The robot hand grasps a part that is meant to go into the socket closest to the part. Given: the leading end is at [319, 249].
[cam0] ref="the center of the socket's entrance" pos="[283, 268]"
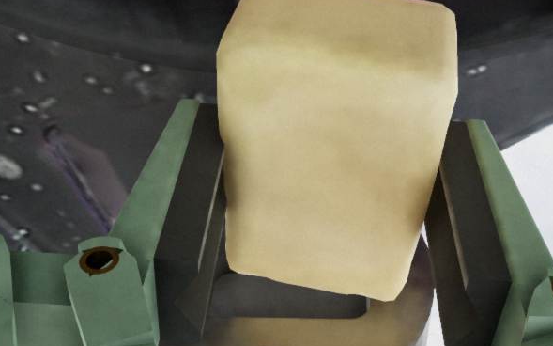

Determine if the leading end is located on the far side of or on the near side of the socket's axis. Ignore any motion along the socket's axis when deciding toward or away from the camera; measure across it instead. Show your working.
Leading end at [319, 249], socket at [283, 268]
Gap along the axis ≈ 8.9 mm
Pushed straight in, it lands at [320, 270]
Its miss has a component of 4.1 px to the near side
Scale that way ≈ 2.93 px/mm
Offset = 4.1 / 2.93 = 1.4 mm
=> near side
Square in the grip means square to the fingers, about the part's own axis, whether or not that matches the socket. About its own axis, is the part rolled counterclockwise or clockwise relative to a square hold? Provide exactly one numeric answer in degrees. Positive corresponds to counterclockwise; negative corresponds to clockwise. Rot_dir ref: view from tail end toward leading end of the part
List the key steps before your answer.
Across its leading end, its midline runs from [241, 235] to [399, 263]
Square in the fingers, that would run from [239, 243] to [399, 254]
So it's rolled about 8° clockwise
=> -8
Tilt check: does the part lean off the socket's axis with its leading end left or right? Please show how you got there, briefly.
Leading end at [319, 249]
50 mm back along its center line: [338, 104]
If it were straight, that would be at [315, 102]
The difference has a component of 21.9 px right
At about 4.55 px/mm, that's 21.9 / 4.55 = 4.8 mm
Its tail end leans asin(4.8 / 50) = 6° that way, so its leading end points left
=> left
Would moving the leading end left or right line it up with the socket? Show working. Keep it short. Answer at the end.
Leading end at [319, 249], socket at [283, 268]
Gap along the axis ≈ 8.9 mm
Pushed straight in, it lands at [320, 270]
Its miss has a component of 36.4 px right
Scale that way ≈ 3.63 px/mm
Offset = 36.4 / 3.63 = 10.0 mm
=> left
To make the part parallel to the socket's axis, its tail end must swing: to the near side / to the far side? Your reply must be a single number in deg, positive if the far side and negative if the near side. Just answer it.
1
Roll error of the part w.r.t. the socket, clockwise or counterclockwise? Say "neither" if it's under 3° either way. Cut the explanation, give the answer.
clockwise
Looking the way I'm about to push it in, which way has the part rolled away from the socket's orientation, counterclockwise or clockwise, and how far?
Clockwise, 8°.
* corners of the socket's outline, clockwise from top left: [207, 223], [368, 225], [371, 319], [189, 316]
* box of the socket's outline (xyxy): [189, 223, 371, 319]
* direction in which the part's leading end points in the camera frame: [-0.08, 0.75, 0.66]
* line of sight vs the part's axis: 39°
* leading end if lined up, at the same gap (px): [282, 247]
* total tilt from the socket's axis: 6°
